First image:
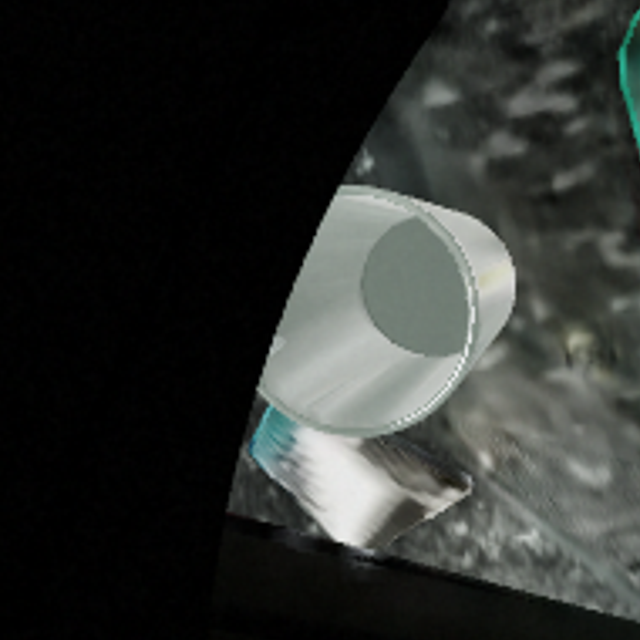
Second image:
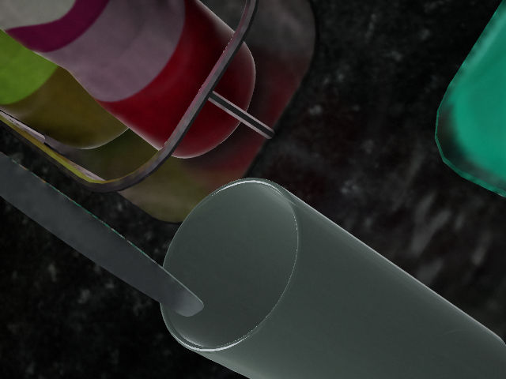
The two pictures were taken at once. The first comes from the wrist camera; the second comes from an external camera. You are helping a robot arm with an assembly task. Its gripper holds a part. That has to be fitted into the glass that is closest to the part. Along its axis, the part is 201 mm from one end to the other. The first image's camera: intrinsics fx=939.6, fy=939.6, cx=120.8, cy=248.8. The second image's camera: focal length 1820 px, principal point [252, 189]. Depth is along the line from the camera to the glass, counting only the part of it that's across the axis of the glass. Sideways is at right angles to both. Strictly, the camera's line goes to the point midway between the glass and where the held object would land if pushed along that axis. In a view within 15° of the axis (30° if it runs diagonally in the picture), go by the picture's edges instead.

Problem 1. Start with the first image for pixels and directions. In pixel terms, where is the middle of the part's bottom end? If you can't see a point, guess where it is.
[272, 336]
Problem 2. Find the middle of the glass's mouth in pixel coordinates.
[345, 312]
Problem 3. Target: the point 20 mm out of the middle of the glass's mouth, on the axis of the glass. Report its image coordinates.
[324, 319]
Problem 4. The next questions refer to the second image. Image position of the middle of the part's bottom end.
[197, 311]
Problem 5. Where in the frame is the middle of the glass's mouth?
[228, 263]
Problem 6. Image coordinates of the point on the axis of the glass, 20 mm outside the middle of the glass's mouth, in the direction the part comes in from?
[191, 243]
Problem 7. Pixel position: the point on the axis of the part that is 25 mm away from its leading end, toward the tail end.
[151, 281]
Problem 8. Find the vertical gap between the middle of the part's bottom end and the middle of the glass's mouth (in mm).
3
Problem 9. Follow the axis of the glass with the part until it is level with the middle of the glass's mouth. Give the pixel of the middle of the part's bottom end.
[202, 314]
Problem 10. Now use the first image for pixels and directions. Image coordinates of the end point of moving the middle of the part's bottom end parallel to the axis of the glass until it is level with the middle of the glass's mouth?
[275, 335]
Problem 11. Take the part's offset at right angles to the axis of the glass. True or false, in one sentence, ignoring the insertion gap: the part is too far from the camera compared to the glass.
True, it is too far from the camera.
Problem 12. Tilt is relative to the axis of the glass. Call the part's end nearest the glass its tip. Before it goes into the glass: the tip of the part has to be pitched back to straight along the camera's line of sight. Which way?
Toward the lens
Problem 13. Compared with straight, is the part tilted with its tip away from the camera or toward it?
It's tilted with its tip away from the camera.
